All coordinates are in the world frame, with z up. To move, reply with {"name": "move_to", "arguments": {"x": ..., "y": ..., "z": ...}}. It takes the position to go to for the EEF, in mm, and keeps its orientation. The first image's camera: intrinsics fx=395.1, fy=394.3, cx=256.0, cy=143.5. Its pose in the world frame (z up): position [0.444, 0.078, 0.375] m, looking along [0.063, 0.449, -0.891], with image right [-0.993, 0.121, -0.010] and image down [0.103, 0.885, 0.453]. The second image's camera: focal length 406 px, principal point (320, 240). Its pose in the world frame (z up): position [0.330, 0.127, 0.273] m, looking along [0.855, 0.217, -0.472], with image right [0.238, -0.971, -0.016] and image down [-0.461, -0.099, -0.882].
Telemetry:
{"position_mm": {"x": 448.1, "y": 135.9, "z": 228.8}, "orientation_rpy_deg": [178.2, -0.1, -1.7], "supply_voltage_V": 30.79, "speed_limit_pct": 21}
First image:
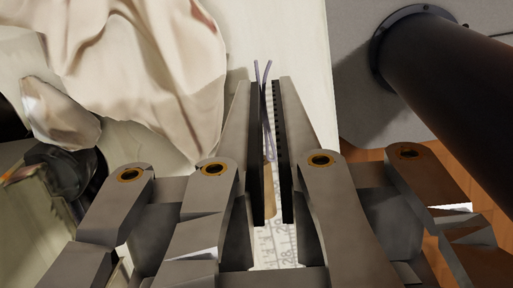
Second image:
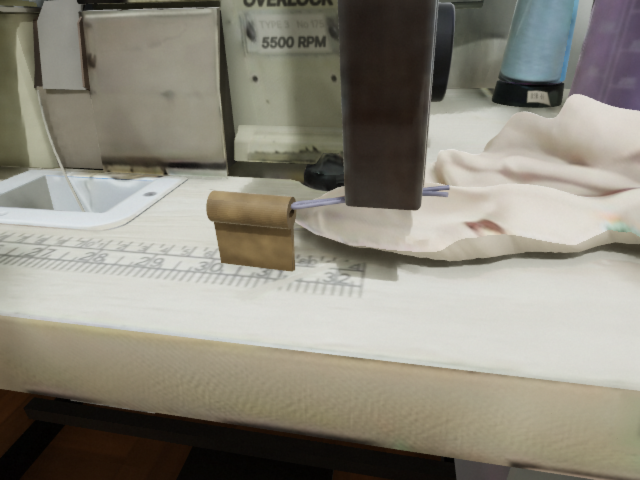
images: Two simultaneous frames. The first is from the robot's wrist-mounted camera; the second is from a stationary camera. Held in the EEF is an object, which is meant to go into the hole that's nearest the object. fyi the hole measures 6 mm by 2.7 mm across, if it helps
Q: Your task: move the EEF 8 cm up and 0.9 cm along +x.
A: {"name": "move_to", "arguments": {"x": 457.1, "y": 135.9, "z": 308.8}}
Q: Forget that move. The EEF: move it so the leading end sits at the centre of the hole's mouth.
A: {"name": "move_to", "arguments": {"x": 454.7, "y": 138.0, "z": 223.1}}
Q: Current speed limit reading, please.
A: 21%
